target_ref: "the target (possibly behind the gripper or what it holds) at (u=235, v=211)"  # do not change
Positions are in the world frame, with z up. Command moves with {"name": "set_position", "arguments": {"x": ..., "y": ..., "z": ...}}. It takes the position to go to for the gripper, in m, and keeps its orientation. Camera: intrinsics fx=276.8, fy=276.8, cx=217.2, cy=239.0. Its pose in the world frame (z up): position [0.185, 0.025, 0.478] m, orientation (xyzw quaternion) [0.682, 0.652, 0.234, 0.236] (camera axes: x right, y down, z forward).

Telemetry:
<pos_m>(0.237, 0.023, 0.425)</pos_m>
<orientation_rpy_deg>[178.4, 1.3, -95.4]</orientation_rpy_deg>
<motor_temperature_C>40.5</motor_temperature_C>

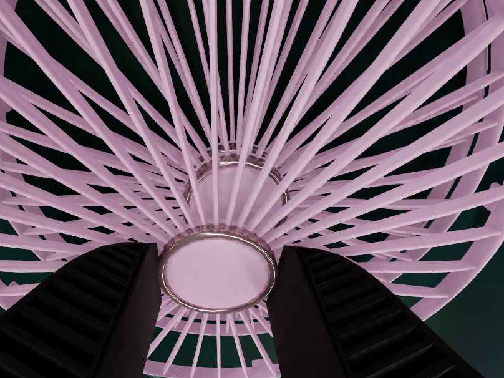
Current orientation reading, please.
[178.4, 1.3, -95.4]

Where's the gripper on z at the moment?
0.425

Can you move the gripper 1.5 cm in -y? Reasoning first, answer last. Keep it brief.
Now at (0.237, 0.023, 0.425)
Move by (0.000, -0.015, 0.000)
x: 0.237 + 0.000 = 0.237
y: 0.023 - 0.015 = 0.008
z: 0.425 + 0.000 = 0.425
Final answer: {"name": "set_position", "arguments": {"x": 0.237, "y": 0.008, "z": 0.425}}

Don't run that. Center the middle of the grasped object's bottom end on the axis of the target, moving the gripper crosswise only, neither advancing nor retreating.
{"name": "set_position", "arguments": {"x": 0.228, "y": 0.029, "z": 0.425}}
